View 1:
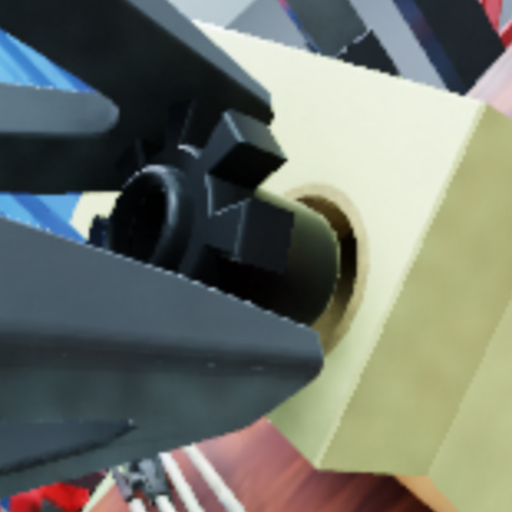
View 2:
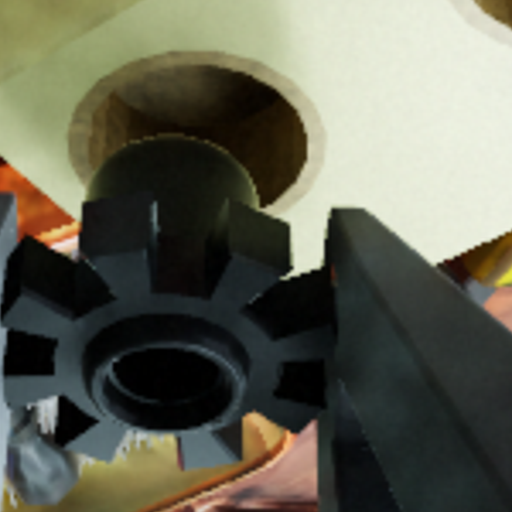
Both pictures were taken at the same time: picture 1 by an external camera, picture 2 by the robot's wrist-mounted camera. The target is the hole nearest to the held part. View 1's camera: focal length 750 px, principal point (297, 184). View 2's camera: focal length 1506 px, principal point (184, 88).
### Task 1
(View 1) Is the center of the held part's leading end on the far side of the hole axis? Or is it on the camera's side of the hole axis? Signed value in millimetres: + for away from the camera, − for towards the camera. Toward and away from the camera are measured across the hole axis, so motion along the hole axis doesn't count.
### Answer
-3.1
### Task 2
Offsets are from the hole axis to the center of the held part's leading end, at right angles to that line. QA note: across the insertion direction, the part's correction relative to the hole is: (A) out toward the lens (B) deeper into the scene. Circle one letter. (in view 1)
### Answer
B
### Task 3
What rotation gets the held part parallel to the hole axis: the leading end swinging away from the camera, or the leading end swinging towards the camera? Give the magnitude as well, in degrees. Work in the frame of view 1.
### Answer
away, 1.0 deg
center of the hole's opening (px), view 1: (295, 274)
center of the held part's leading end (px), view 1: (297, 274)
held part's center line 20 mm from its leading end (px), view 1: (133, 227)
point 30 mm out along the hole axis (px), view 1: (44, 199)
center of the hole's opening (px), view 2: (196, 148)
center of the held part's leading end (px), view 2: (171, 191)
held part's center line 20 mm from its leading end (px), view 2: (165, 390)
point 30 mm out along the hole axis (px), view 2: (188, 464)
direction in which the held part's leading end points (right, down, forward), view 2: [0.02, -0.66, 0.75]
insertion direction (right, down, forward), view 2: [0.02, -0.67, 0.74]
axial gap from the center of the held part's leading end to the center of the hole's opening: 2.6 mm
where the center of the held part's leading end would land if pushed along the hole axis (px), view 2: (172, 168)
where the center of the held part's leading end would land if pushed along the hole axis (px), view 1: (314, 279)
